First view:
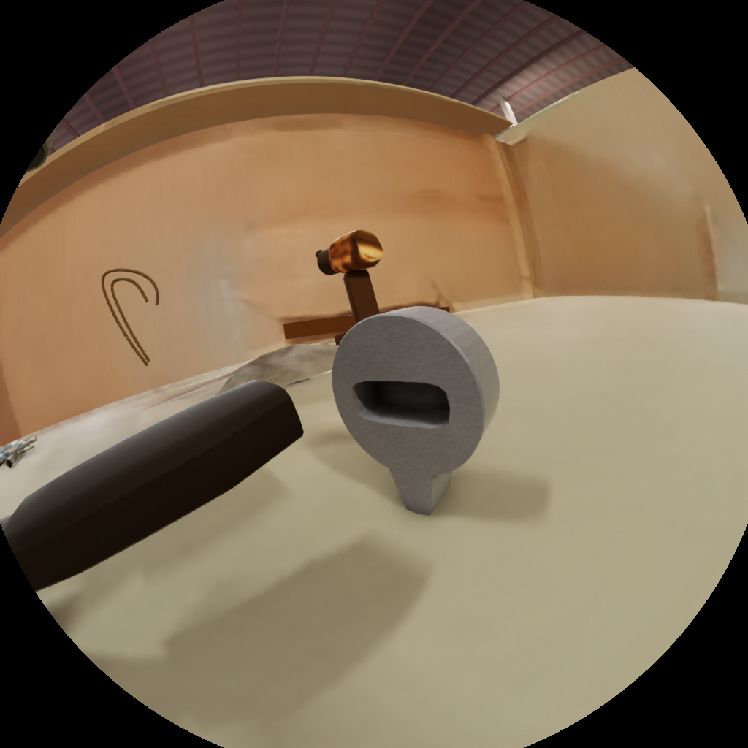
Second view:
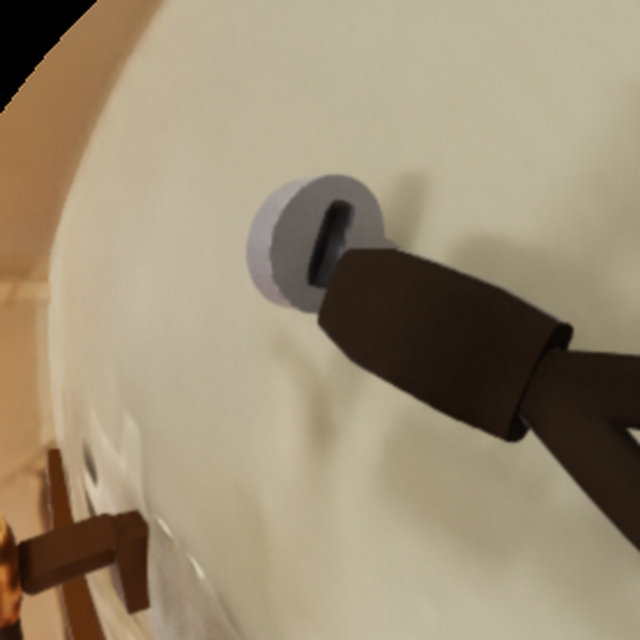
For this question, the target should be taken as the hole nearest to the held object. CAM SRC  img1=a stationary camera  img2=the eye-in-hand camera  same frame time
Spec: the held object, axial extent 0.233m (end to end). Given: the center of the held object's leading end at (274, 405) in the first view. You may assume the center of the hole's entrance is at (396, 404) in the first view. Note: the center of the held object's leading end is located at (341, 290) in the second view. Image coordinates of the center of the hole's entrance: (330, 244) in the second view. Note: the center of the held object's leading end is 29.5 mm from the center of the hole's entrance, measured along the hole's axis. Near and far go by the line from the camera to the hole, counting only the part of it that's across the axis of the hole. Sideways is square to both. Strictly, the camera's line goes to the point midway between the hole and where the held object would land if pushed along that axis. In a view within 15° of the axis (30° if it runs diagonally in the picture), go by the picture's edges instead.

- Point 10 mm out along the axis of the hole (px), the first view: (376, 418)
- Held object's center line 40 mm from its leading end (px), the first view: (138, 478)
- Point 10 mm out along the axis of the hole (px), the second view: (346, 245)
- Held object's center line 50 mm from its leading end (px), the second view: (451, 334)
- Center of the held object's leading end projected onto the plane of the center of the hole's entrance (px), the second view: (296, 282)
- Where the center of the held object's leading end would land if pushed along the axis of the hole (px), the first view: (348, 371)

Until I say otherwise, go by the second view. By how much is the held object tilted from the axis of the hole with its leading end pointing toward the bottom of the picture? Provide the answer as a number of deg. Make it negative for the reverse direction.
-7

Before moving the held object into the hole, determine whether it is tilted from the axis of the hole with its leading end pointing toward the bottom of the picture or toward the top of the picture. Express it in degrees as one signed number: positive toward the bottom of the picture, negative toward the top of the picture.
-7

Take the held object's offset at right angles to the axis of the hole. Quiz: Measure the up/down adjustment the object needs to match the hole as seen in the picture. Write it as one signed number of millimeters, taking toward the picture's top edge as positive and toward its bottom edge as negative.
+16 mm

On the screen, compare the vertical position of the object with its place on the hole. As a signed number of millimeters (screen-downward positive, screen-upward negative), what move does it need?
-16 mm

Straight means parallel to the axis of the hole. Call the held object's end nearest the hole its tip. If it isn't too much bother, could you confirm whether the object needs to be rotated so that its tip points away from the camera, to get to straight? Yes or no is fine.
Yes

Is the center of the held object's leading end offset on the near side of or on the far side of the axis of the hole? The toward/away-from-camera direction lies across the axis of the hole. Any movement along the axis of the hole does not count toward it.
Near side

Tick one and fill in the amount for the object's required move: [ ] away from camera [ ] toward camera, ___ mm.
Away from camera, 12 mm

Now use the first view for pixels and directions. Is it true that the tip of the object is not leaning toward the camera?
No

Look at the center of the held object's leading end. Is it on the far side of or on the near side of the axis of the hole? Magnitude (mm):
Far side, 11 mm

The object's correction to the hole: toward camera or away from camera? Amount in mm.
Toward camera, 11 mm.

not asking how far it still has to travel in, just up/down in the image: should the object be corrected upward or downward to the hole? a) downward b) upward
a
